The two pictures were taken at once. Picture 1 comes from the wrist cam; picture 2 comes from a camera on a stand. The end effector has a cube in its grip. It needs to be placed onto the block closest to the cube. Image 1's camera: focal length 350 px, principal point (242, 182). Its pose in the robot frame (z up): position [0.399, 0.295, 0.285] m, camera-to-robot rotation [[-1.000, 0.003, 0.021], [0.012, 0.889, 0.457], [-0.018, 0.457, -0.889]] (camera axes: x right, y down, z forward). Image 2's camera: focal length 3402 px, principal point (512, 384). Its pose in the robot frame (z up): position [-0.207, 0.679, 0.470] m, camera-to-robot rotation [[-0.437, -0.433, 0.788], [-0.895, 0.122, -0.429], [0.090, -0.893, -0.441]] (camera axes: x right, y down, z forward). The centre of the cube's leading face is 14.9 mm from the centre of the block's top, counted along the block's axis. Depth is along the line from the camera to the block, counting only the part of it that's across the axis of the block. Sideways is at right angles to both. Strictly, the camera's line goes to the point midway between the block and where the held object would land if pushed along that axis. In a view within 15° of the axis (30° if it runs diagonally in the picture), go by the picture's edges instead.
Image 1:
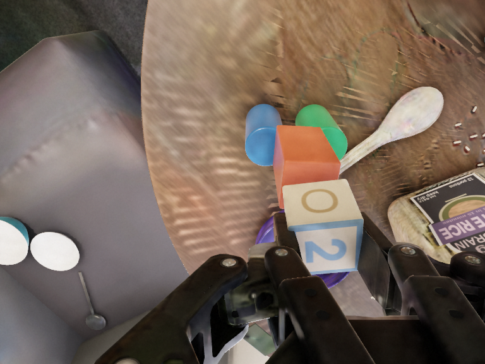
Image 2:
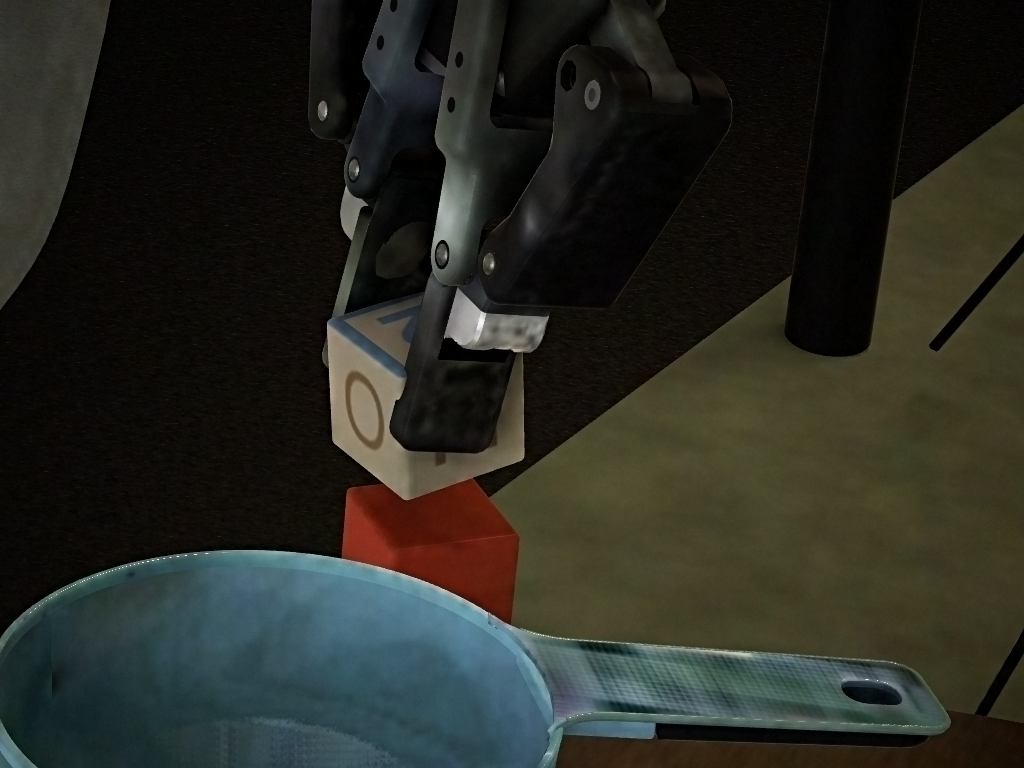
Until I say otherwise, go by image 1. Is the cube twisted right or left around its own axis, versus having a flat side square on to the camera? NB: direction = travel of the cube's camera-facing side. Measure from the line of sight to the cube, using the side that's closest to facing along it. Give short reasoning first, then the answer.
Across its leading end, its midline runs from (284, 209) to (346, 203)
Square to the camera, that would run from (285, 213) to (345, 199)
So it's rolled about 9° right
=> right
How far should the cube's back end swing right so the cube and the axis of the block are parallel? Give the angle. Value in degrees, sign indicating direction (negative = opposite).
2
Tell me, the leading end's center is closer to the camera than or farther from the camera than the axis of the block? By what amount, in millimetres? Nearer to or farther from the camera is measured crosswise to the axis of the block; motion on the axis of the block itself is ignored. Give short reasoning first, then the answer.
Image 1: leading end at (315, 206), block at (309, 187)
Image 2: leading end at (428, 452), block at (433, 510)
Let g be the gap along the axis, d the offset away from image 1's camera, and s the offset to the right in image 1
s ≈ -0.3 mm
In image 1 it looks 9.9 mm out along the axis: 0.49 g + 0.87 d = 9.9
In image 2 it looks 12.2 mm out along the axis: 0.88 g - 0.35 d - 0.32 s = 12.2
Solving: g = 14.9 mm, d = 3.0 mm
=> farther, 3.0 mm
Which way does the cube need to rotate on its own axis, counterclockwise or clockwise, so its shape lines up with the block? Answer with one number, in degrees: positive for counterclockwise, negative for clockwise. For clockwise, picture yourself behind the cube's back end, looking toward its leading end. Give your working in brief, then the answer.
Across its leading end, its midline runs from (284, 209) to (346, 203)
Matched to the block, that would run from (284, 204) to (345, 207)
So it's rolled about 11° counterclockwise
=> -11
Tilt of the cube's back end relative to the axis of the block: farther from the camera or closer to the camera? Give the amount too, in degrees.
farther, 6°
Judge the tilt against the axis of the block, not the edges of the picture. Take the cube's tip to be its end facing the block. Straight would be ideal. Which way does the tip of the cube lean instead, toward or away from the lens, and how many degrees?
Toward the lens, 6°
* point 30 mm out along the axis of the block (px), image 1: (319, 218)
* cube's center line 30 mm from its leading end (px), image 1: (326, 249)
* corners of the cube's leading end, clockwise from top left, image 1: (281, 184), (346, 177), (345, 226), (286, 232)
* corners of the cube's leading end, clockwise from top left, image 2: (330, 443), (449, 403), (527, 461), (405, 504)
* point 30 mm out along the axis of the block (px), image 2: (444, 386)
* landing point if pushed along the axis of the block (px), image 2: (422, 513)
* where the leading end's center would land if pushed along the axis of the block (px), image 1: (310, 191)
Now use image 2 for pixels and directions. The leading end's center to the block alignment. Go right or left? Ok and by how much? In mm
right, 2.2 mm
